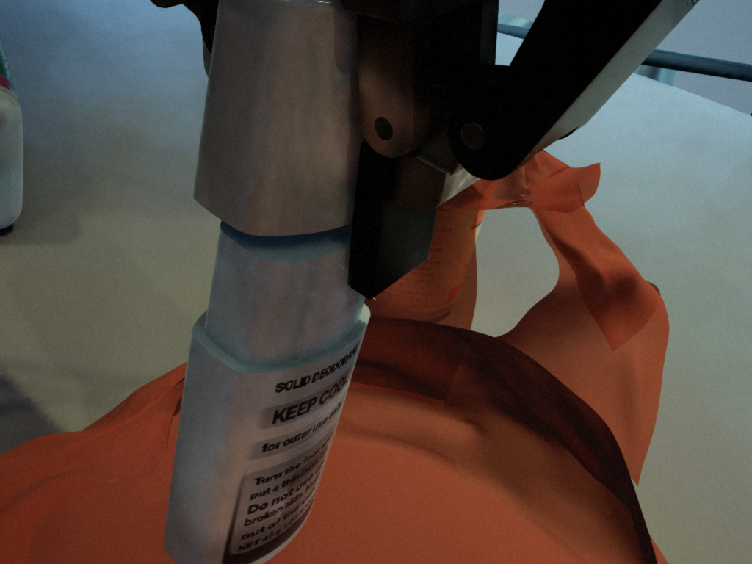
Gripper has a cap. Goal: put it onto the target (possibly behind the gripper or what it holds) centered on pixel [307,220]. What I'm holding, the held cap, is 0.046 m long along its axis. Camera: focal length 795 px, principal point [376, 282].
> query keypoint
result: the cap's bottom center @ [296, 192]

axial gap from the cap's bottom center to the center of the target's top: 5.6 mm
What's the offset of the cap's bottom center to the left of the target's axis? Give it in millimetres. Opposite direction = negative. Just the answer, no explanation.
3.5
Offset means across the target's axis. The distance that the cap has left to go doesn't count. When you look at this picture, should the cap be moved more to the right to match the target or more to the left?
right
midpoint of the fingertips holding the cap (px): [327, 234]
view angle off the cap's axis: 63.5 degrees
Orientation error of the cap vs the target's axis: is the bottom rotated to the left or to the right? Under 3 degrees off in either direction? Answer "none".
none
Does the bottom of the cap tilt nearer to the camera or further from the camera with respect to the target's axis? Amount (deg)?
further, 0.2 degrees
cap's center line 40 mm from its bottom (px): [334, 4]
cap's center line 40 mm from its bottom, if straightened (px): [334, 3]
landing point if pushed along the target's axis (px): [291, 215]
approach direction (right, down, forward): [-0.23, 0.82, 0.52]
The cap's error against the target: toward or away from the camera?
Away
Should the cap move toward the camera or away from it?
toward
